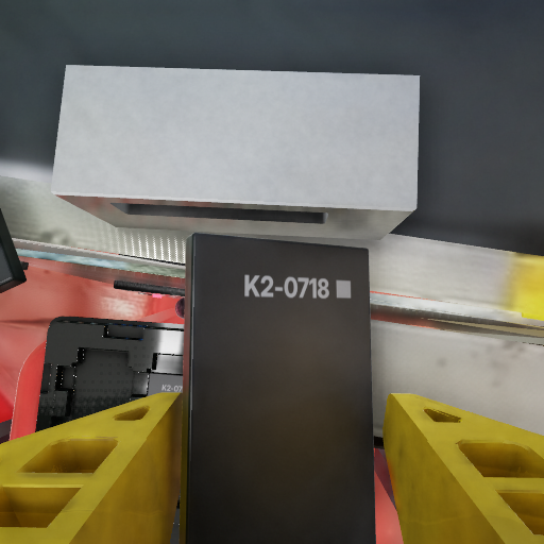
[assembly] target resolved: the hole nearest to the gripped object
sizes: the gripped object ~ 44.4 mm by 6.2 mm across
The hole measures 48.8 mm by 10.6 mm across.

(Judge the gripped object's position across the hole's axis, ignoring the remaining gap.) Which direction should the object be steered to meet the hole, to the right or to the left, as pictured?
It should be steered to the left.

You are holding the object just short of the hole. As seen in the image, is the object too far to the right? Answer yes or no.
Yes

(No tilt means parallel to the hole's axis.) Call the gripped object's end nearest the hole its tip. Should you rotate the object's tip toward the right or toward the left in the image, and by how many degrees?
Toward the right, 3°
